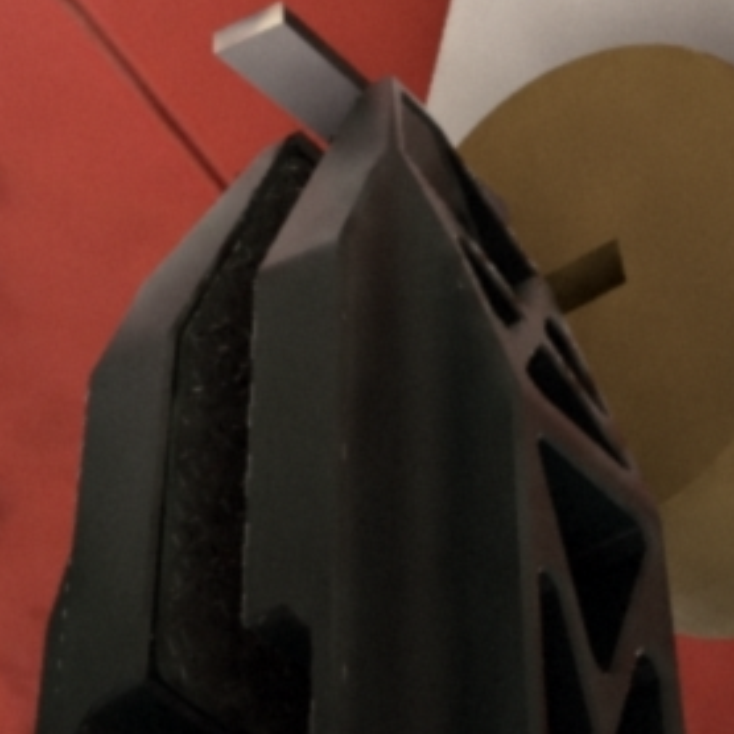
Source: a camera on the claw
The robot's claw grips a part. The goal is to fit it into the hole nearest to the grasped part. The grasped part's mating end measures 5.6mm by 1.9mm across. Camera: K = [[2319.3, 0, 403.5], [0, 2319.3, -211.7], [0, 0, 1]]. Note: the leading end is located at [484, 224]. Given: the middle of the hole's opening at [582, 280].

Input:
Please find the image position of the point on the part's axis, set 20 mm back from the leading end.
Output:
[340, 100]
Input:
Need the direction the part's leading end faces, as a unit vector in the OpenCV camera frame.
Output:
[0.56, 0.58, 0.59]
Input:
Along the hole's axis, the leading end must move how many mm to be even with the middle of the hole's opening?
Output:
13.7 mm
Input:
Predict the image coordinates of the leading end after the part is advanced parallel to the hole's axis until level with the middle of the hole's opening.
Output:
[580, 287]
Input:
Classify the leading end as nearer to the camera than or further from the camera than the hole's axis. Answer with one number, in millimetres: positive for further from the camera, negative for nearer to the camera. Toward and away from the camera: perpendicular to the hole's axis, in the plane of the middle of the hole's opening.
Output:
-0.3
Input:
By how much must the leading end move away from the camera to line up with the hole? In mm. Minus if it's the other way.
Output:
0.3
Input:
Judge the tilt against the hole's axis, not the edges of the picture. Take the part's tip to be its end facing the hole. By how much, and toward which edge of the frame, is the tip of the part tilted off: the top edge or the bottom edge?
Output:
5° toward the bottom edge
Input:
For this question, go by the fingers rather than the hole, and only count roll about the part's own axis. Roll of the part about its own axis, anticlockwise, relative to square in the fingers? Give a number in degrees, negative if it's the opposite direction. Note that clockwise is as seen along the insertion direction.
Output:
-2
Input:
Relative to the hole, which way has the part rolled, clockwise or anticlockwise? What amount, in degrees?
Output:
1° clockwise
